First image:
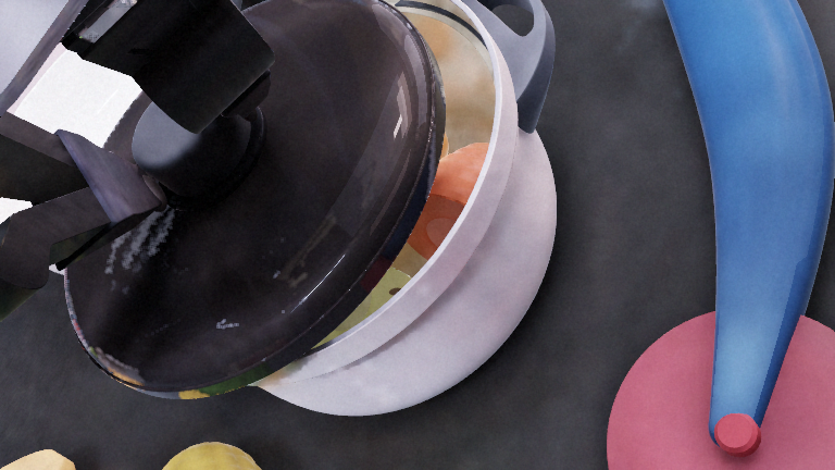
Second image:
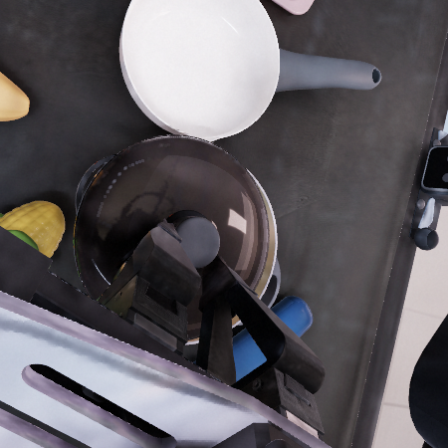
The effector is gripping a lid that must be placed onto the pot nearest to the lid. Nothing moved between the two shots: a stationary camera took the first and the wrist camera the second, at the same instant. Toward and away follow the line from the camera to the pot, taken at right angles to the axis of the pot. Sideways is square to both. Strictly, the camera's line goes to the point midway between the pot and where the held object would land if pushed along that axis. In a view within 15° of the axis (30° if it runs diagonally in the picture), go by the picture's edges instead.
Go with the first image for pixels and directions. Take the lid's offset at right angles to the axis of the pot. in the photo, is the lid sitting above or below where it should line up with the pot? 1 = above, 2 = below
2
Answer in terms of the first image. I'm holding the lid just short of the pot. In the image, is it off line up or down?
down
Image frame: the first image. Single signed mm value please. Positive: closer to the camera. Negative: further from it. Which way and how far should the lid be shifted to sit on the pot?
1.2
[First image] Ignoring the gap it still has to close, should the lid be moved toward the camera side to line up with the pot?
Yes
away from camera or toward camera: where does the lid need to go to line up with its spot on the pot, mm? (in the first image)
toward camera, 1.2 mm
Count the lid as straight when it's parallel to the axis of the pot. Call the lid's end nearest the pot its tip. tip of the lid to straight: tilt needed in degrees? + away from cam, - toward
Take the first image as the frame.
+2°
